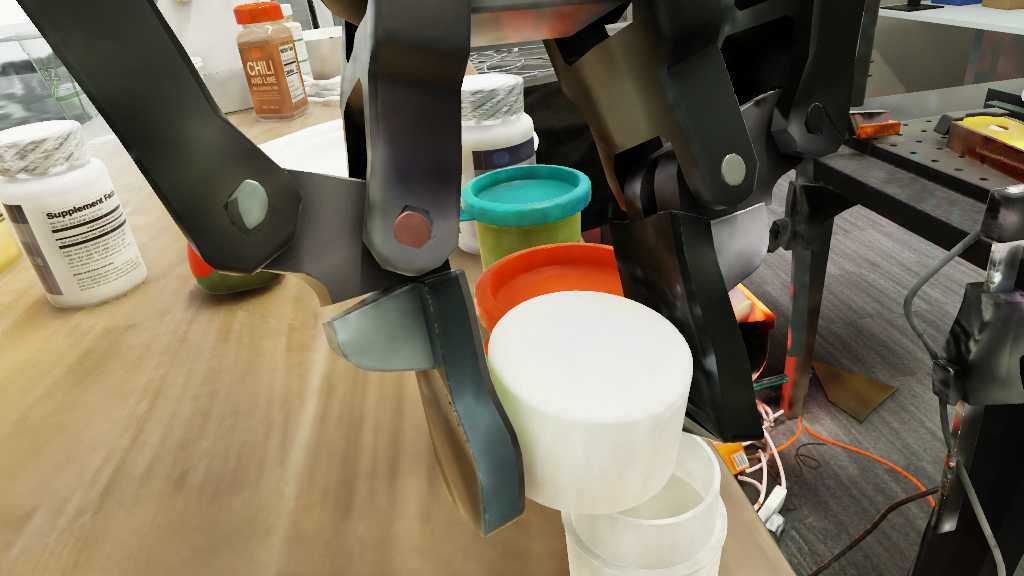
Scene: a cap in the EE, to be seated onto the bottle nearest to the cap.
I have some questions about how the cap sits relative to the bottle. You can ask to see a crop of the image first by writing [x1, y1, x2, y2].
[300, 86, 790, 576]
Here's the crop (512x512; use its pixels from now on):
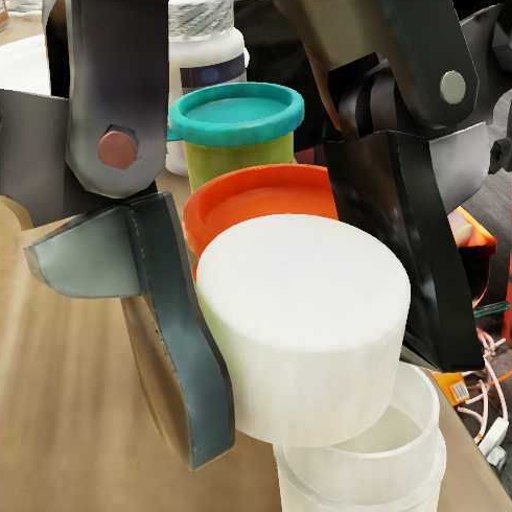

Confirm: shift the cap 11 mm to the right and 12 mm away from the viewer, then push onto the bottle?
Not yet. Swing the cap's tail end 7° to the left and 4° away from the viewer, pivoting on its leading end. Then make that move, and guide it straight on.
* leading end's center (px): (292, 364)
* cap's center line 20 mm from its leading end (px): (302, 269)
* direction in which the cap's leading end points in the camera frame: [-0.02, 0.83, 0.55]
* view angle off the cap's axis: 44°
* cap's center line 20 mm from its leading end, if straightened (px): (287, 262)
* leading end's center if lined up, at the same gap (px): (359, 321)
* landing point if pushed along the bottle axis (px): (296, 440)
